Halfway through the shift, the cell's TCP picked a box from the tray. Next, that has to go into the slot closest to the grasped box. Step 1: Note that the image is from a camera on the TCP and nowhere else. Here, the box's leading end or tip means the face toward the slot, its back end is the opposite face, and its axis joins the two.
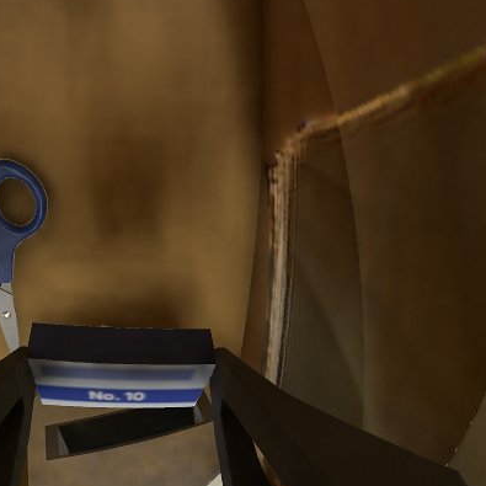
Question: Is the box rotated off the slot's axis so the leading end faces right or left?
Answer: Left
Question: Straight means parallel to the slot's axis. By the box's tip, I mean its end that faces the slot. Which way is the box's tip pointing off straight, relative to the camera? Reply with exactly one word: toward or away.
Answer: away
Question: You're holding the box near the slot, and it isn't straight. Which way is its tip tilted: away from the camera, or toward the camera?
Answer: away
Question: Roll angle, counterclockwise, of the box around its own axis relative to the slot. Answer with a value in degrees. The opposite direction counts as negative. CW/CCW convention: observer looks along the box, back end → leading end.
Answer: -10.9
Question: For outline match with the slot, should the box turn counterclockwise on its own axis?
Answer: Yes
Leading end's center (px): [118, 391]
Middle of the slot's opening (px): [128, 426]
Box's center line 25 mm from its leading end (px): [122, 348]
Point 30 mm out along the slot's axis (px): [113, 368]
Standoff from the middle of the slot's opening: 19 mm
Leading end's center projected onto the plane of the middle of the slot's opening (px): [128, 426]
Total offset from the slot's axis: 0 mm
